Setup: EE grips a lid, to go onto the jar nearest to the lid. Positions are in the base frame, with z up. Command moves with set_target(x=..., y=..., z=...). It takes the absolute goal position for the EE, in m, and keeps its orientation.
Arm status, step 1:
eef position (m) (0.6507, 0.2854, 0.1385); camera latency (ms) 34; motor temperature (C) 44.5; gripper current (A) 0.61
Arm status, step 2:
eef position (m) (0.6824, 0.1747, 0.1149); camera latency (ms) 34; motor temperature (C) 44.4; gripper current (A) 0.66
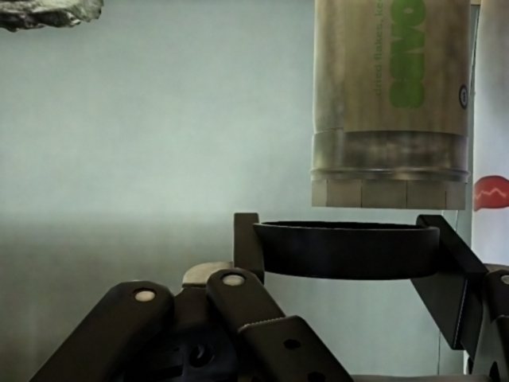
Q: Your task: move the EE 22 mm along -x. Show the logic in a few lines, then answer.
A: Now at (0.6824, 0.1747, 0.1149)
Move by (-0.0220, 0.0000, 0.0000)
x: 0.6824 - 0.0220 = 0.6604
y: 0.1747 + 0.0000 = 0.1747
z: 0.1149 + 0.0000 = 0.1149
=> set_target(x=0.6604, y=0.1747, z=0.1149)

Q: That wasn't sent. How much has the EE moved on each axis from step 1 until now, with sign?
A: (0.0317, -0.1107, -0.0236)

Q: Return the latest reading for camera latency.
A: 34 ms

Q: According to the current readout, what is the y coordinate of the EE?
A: 0.1747
